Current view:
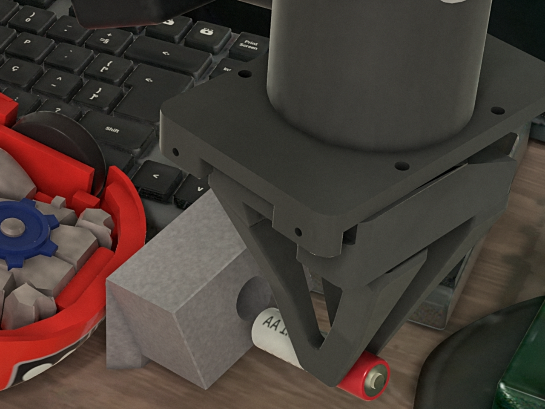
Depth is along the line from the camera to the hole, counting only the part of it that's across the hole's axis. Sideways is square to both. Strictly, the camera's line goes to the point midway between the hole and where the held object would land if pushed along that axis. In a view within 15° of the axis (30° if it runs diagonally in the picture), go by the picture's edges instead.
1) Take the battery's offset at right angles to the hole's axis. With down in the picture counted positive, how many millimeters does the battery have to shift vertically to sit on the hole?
-7 mm
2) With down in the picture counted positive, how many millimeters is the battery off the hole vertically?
7 mm
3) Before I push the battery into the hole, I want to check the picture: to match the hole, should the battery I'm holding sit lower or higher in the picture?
higher
